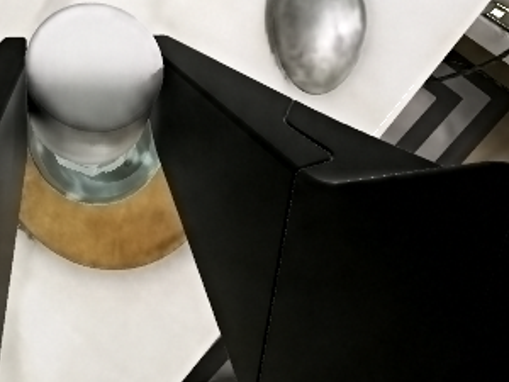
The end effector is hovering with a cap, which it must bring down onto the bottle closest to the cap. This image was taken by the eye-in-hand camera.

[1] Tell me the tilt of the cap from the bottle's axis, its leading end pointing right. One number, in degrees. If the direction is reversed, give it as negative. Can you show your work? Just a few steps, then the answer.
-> Leading end at (86, 104)
20 mm back along its center line: (93, 63)
If it were straight, that would be at (79, 97)
The difference has a component of 14.6 px right
At about 6.23 px/mm, that's 14.6 / 6.23 = 2.3 mm
Its back end leans asin(2.3 / 20) = 7° that way, so its leading end points left
Final answer: -7

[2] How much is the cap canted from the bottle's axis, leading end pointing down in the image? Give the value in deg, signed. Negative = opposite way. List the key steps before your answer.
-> Leading end at (86, 104)
20 mm back along its center line: (93, 63)
If it were straight, that would be at (79, 97)
The difference has a component of 34.4 px up in the image
At about 6.29 px/mm, that's 34.4 / 6.29 = 5.5 mm
Its back end leans asin(5.5 / 20) = 16° that way, so its leading end points down in the image
Final answer: 16

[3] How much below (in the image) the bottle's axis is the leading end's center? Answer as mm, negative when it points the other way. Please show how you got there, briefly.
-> Leading end at (86, 104), bottle at (88, 129)
Gap along the axis ≈ 8.0 mm
Pushed straight on, it lands at (89, 106)
Its miss has a component of 23.1 px up in the image
Scale that way ≈ 5.02 px/mm
Offset = 23.1 / 5.02 = 4.6 mm
Final answer: -4.6
